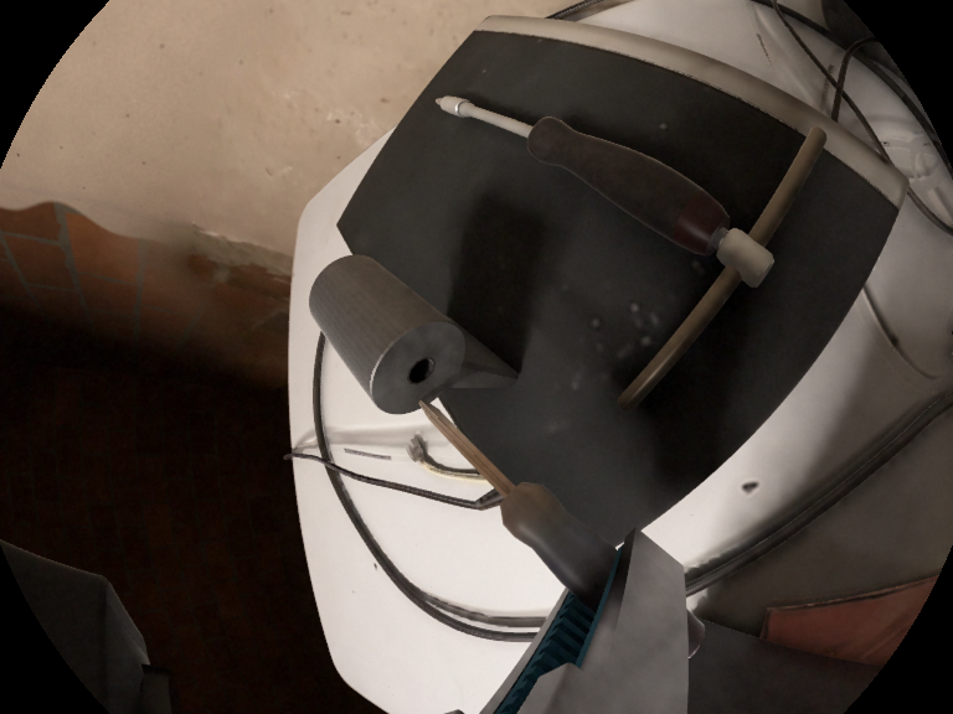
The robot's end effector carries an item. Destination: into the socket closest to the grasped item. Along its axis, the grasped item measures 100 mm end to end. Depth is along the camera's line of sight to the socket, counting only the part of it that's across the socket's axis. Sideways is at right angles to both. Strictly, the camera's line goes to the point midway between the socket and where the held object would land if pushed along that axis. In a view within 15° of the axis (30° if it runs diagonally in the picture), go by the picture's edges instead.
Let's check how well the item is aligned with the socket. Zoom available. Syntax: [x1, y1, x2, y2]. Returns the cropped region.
[340, 350, 490, 500]
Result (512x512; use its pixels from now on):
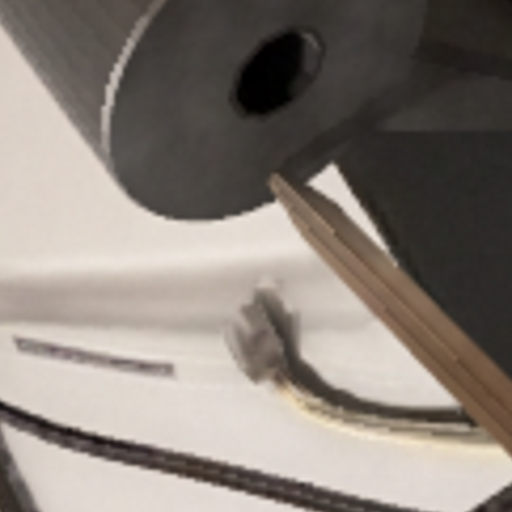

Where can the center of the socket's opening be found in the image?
[278, 73]

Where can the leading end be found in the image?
[274, 173]

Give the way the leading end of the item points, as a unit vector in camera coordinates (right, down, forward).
[-0.68, -0.59, 0.44]

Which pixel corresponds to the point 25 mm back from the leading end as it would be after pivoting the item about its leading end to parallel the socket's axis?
[471, 382]

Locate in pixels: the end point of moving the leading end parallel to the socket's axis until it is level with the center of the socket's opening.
[273, 172]

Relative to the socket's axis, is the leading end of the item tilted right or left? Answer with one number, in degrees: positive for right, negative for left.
-1

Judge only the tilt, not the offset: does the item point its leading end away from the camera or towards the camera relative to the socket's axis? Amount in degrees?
Towards, 6°

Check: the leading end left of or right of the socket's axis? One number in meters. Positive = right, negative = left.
-0.0057

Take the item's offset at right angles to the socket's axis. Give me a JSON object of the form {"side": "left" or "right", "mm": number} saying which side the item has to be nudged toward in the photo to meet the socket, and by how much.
{"side": "right", "mm": 5.7}

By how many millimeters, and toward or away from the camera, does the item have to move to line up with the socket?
9.4 mm toward the camera.

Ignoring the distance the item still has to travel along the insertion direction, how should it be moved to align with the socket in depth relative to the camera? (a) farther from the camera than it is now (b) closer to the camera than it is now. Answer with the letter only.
b

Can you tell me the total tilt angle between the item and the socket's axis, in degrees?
6°
